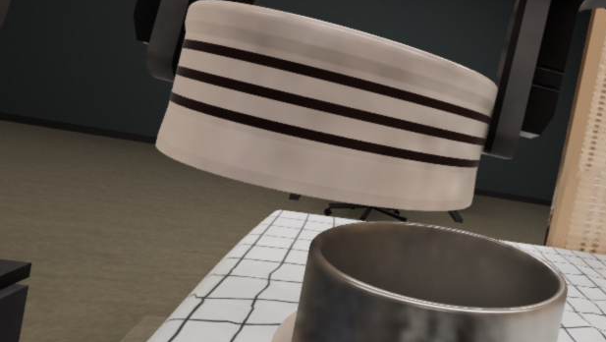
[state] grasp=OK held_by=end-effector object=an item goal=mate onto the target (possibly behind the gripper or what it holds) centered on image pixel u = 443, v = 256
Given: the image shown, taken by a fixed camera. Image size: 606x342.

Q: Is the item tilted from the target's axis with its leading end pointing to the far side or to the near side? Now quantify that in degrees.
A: Near side, 1 deg
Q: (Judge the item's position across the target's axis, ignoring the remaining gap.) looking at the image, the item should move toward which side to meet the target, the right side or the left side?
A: the right side
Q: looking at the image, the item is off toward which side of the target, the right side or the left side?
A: the left side
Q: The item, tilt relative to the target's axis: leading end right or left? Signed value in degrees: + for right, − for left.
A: -2
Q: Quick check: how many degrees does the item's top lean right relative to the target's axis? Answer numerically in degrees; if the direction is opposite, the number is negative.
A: 2
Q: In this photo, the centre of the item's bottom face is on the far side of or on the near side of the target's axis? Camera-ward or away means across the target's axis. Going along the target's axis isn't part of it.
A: Far side
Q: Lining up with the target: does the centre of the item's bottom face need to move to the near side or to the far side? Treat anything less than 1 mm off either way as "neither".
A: Near side
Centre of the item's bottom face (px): (331, 171)
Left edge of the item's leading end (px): (173, 137)
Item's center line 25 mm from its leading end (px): (357, 60)
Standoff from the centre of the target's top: 0.0132 m
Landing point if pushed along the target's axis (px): (319, 229)
